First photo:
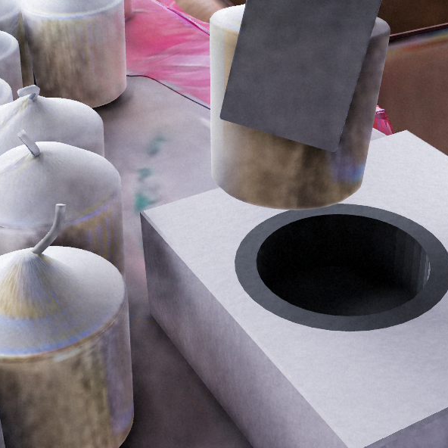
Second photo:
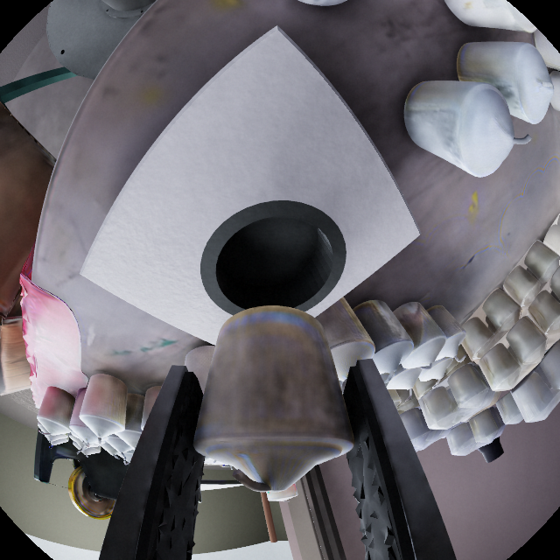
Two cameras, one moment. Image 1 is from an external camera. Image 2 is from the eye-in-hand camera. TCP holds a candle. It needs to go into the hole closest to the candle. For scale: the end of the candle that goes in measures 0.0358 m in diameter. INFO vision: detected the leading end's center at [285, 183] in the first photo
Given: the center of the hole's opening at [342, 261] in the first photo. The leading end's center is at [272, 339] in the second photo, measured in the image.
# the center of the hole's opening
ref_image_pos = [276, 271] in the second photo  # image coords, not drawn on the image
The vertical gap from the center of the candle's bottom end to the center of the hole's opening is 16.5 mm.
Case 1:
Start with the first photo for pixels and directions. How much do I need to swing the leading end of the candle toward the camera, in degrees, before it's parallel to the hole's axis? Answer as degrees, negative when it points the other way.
-9
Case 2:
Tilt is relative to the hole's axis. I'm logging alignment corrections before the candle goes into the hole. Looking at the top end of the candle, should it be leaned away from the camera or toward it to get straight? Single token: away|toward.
toward
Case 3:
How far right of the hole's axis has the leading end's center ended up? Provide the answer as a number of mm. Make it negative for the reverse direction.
-13.4
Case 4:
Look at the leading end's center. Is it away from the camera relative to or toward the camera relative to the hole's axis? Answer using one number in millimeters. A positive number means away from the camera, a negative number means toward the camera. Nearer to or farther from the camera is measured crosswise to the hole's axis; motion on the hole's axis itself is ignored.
6.6
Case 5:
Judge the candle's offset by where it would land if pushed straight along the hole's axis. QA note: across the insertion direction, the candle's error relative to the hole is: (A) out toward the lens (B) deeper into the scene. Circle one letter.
B
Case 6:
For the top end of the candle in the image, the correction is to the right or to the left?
left
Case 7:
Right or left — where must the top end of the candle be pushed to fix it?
It must be pushed to the left.
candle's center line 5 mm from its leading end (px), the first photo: [287, 163]
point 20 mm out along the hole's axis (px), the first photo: [346, 186]
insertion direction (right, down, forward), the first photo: [0.02, 0.84, 0.54]
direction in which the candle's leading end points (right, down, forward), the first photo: [-0.04, 0.92, 0.39]
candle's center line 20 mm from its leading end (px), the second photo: [272, 395]
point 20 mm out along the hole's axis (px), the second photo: [290, 315]
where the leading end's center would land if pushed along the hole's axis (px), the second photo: [264, 303]
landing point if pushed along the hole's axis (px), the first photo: [285, 243]
